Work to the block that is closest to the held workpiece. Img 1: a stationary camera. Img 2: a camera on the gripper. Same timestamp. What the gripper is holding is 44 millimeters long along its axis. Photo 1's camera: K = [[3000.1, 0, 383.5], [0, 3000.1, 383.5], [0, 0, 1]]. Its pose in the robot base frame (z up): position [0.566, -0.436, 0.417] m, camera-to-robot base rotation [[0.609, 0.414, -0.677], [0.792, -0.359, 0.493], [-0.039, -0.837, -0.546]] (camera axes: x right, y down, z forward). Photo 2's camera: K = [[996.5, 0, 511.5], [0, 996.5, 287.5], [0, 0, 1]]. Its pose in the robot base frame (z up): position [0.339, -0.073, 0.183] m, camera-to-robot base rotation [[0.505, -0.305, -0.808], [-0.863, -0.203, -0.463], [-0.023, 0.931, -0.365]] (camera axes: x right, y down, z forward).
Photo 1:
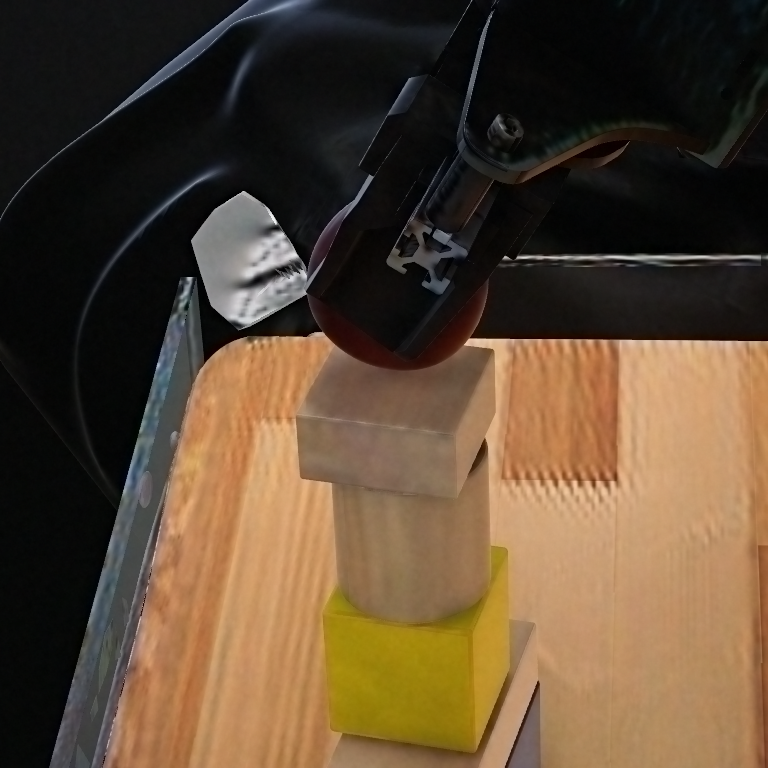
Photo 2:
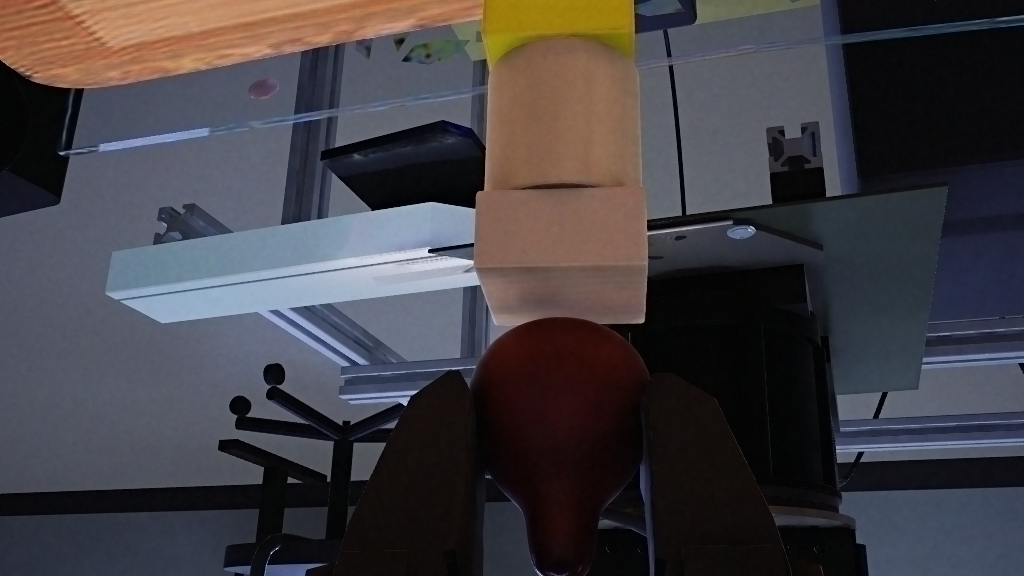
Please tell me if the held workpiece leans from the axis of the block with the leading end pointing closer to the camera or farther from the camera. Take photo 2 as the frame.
farther

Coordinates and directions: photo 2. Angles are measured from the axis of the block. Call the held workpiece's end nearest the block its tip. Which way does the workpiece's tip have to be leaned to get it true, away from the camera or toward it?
Toward

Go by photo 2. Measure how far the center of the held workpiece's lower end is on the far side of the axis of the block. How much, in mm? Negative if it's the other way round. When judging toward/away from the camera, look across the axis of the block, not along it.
3

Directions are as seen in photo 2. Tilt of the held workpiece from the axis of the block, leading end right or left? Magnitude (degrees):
1° left

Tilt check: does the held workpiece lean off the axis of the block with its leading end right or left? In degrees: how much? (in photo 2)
1° left
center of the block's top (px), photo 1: (396, 379)
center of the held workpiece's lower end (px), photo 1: (378, 330)
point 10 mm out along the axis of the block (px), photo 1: (394, 333)
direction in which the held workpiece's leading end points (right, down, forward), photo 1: [-0.30, 0.72, 0.63]
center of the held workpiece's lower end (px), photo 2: (560, 354)
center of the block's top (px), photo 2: (564, 298)
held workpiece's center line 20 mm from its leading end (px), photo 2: (561, 448)
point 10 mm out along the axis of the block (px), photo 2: (564, 350)
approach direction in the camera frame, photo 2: [0.02, -0.93, 0.37]
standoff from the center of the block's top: 10 mm
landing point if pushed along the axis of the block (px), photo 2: (560, 304)
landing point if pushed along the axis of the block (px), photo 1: (380, 374)

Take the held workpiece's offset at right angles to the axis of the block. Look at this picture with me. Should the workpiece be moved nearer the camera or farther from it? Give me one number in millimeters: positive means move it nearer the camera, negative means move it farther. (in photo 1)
+2 mm
